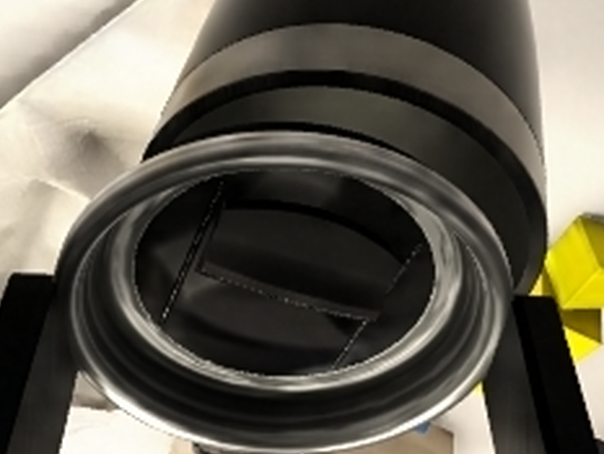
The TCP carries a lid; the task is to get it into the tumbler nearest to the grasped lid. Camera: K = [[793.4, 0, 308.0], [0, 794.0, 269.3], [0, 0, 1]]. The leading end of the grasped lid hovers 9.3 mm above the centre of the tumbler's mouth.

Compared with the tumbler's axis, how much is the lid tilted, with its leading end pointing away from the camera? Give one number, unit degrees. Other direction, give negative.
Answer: 5

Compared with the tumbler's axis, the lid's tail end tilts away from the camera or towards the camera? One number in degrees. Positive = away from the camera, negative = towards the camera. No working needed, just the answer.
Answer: -5

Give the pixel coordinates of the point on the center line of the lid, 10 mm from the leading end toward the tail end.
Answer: (283, 324)

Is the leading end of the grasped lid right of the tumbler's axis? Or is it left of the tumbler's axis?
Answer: Left

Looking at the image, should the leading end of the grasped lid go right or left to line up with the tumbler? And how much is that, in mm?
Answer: Right, 7 mm

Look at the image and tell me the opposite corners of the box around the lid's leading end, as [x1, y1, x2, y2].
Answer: [88, 114, 479, 394]

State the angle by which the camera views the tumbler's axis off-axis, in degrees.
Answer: 47°

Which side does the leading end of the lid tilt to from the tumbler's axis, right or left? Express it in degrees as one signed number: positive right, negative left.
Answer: -9

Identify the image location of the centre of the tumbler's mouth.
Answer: (334, 244)

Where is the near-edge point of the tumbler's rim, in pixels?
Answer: (371, 91)

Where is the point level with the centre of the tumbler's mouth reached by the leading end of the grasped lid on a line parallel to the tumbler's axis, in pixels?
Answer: (294, 238)

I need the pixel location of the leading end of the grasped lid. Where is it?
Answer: (285, 278)

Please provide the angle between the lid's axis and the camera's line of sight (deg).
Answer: 46°

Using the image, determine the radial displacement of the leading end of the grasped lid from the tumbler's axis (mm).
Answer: 7 mm
